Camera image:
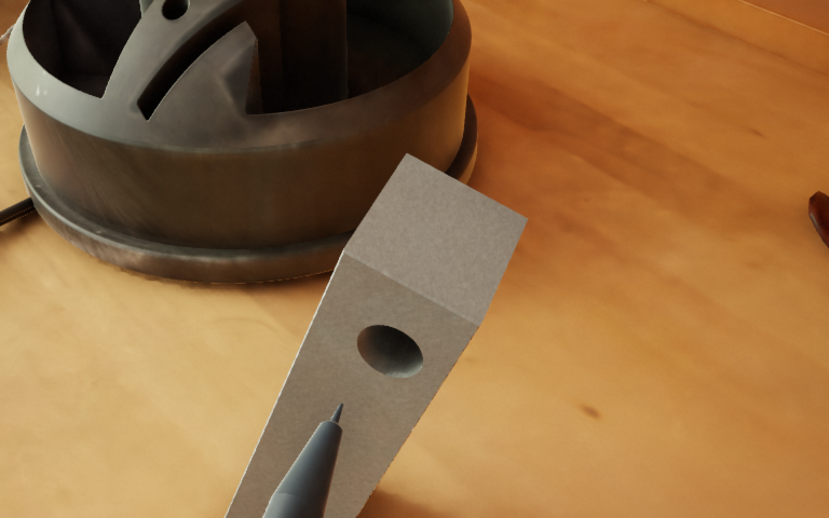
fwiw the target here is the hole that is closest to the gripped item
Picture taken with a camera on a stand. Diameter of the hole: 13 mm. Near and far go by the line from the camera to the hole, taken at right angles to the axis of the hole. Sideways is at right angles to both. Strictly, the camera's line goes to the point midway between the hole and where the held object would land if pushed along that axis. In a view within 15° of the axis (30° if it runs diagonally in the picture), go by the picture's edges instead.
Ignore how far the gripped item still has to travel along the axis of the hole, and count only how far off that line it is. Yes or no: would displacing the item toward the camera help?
No
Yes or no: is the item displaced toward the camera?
Yes
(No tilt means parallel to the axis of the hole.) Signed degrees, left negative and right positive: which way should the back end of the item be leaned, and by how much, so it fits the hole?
-5°
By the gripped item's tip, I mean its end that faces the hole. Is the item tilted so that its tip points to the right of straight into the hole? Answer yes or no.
no
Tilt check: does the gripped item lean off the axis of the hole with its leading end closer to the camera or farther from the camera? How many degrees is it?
Closer, 10°
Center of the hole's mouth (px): (389, 351)
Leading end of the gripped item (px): (342, 403)
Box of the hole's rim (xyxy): [356, 325, 423, 377]
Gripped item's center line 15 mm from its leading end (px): (309, 480)
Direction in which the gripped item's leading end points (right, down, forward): [0.31, -0.74, 0.59]
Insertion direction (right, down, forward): [0.34, -0.60, 0.72]
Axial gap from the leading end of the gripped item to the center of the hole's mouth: 16.5 mm
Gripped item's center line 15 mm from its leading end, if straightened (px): (305, 469)
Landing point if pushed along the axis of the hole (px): (377, 339)
